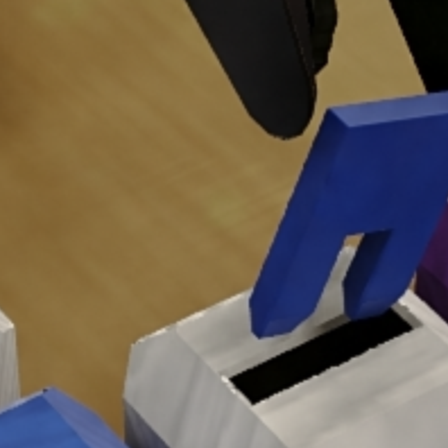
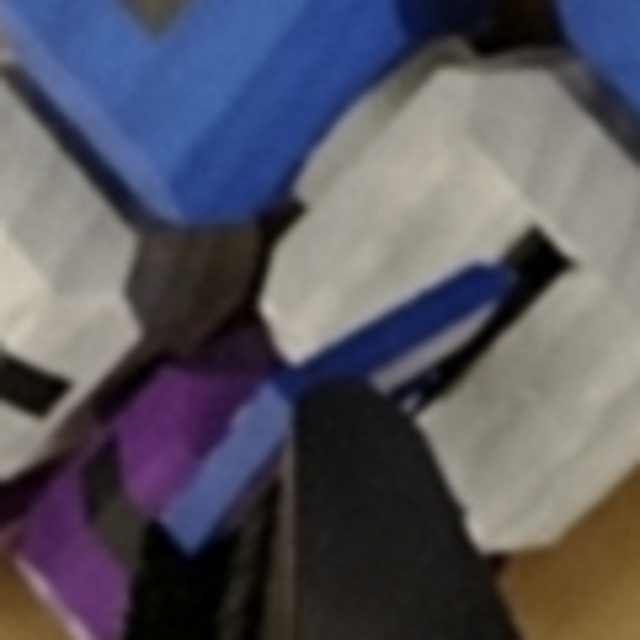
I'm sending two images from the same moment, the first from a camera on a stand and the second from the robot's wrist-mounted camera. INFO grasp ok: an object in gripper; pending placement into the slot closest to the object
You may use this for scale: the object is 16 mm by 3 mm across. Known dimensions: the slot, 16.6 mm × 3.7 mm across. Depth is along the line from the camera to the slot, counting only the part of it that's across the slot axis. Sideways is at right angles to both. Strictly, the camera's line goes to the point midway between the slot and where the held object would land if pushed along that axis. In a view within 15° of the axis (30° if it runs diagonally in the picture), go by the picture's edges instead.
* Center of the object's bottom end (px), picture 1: [316, 324]
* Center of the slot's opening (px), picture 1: [322, 349]
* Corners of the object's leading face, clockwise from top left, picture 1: [242, 330], [373, 303], [388, 318], [256, 345]
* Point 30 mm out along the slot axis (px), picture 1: [334, 67]
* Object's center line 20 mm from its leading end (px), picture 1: [400, 129]
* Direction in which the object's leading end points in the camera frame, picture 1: [-0.27, 0.75, 0.60]
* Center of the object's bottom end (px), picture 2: [458, 332]
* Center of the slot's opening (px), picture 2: [468, 327]
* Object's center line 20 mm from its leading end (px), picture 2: [252, 457]
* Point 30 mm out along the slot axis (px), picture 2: [269, 448]
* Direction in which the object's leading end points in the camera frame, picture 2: [0.68, -0.23, 0.70]
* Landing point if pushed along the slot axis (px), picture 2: [475, 321]
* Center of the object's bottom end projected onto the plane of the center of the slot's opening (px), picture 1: [315, 351]
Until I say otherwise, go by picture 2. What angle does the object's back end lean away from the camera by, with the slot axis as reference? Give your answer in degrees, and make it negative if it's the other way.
+20
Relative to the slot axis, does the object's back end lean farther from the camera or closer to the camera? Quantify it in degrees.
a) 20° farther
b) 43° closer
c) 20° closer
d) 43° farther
a
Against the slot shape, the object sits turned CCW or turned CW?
CCW
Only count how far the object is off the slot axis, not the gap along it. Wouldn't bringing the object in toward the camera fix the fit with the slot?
No
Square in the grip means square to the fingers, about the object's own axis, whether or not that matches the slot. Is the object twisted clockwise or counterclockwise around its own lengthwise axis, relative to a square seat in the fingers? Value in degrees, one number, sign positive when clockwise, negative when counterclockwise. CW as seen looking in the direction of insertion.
-1
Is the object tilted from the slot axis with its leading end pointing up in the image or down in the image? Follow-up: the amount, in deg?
0°
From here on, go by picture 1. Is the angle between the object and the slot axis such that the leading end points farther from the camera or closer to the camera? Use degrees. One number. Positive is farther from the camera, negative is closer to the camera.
-9
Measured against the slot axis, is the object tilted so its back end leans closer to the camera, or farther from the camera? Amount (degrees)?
Farther, 9°
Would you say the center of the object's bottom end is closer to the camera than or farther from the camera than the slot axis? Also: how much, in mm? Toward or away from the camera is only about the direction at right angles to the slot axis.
Closer, 0.4 mm
